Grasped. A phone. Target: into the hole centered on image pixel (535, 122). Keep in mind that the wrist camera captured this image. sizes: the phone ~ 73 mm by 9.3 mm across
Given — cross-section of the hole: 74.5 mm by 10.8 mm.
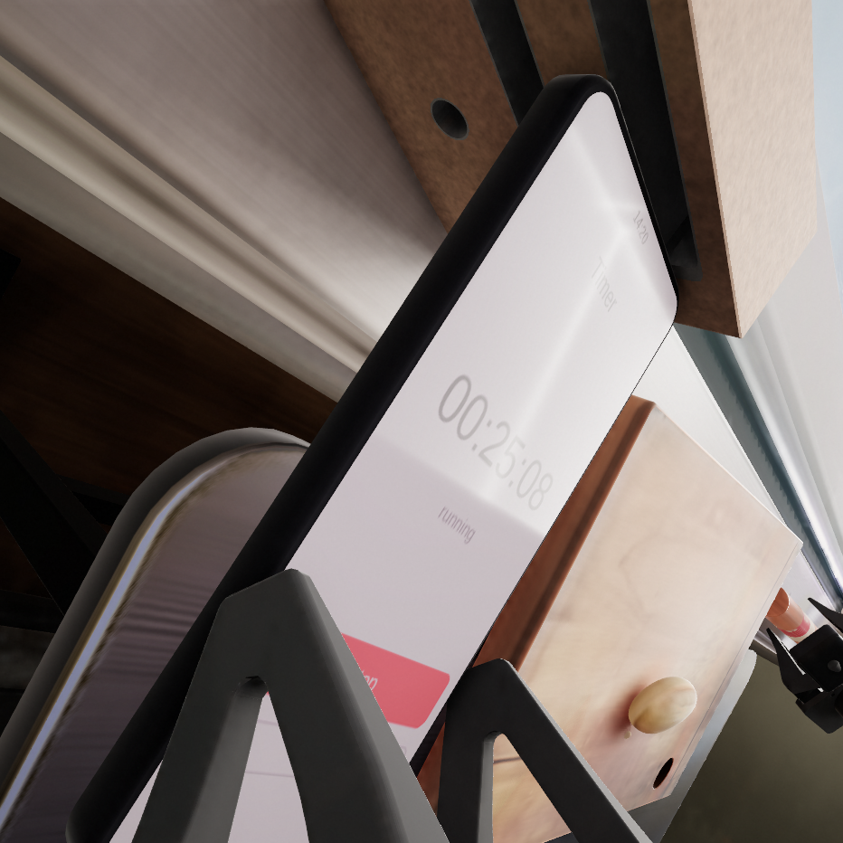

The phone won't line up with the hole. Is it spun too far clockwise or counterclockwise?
It's spun 2° too far clockwise.
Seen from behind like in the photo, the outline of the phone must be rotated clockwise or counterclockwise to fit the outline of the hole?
counterclockwise
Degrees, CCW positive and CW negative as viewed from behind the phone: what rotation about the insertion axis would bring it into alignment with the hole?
2°
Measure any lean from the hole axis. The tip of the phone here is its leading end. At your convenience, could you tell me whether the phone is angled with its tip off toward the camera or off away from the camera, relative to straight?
Toward
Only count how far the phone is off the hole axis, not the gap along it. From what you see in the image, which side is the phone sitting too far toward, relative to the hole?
The right
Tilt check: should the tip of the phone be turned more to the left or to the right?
right
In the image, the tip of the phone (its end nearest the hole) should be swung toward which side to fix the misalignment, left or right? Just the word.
right
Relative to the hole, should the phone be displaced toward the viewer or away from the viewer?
Away from the viewer
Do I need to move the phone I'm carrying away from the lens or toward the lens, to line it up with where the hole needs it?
I need to move it away from the lens.
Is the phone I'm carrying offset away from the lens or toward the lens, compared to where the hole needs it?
It's offset toward the lens.
